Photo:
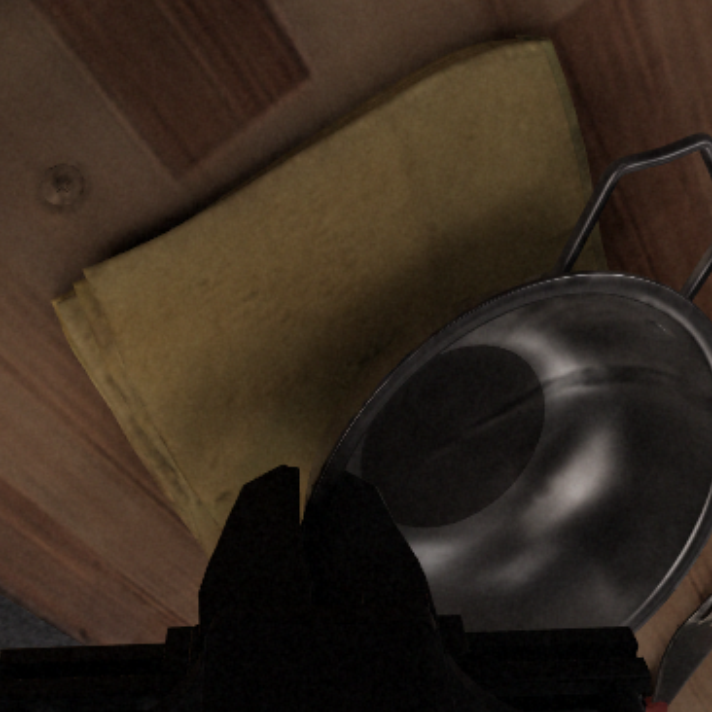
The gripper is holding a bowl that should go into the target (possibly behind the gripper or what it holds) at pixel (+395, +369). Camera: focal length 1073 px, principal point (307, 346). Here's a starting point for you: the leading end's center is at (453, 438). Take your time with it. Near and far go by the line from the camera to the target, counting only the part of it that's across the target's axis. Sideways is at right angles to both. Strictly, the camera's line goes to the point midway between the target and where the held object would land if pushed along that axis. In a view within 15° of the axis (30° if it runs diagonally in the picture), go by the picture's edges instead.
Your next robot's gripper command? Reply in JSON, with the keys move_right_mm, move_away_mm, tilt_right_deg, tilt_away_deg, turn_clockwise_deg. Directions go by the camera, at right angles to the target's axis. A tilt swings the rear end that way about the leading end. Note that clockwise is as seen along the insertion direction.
{"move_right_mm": 0.0, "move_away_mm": -21.7, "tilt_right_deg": -4, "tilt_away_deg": 5, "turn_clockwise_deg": 0}
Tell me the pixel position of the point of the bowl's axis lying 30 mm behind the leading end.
(531, 516)
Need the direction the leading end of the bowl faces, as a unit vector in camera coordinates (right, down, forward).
[-0.39, -0.43, 0.82]
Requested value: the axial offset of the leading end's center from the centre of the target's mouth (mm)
5.3 mm
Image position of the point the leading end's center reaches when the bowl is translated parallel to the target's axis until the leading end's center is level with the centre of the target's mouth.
(441, 423)
